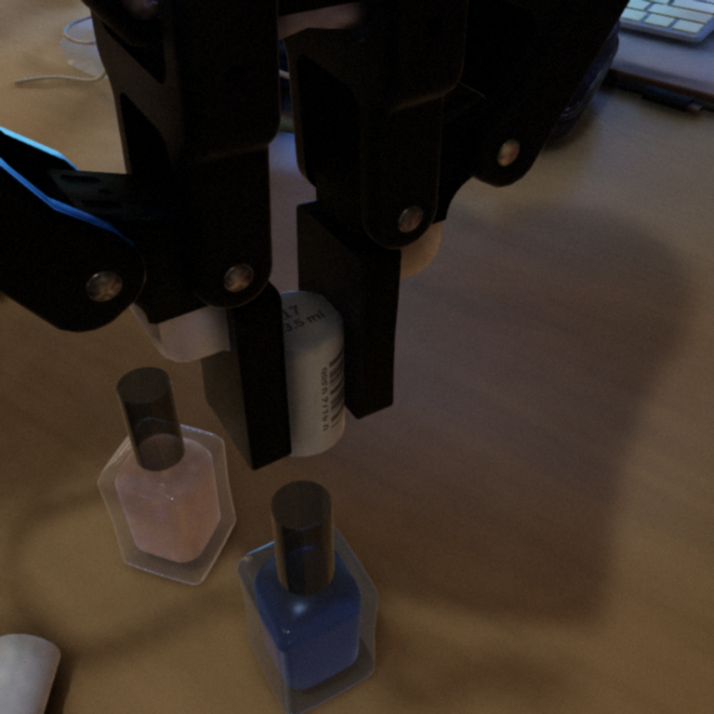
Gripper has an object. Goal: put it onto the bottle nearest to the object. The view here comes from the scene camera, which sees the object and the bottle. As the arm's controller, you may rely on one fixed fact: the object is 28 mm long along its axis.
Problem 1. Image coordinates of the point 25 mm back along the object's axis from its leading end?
x=296, y=329
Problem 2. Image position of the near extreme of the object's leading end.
x=303, y=457
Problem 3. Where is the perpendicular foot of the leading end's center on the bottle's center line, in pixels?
x=297, y=442
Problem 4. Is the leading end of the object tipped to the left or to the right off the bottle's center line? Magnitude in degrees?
0°
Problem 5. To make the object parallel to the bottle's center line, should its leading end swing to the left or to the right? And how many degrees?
0°
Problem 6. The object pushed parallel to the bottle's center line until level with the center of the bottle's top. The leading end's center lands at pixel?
x=304, y=486
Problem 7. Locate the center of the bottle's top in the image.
x=301, y=504
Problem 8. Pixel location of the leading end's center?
x=301, y=423
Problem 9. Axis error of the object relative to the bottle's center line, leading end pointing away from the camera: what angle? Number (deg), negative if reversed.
1
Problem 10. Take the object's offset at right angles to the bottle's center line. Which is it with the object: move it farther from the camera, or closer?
Move it closer to the camera, 4.9 mm.
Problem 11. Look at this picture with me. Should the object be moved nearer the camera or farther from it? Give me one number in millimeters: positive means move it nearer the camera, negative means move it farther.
+4.9 mm
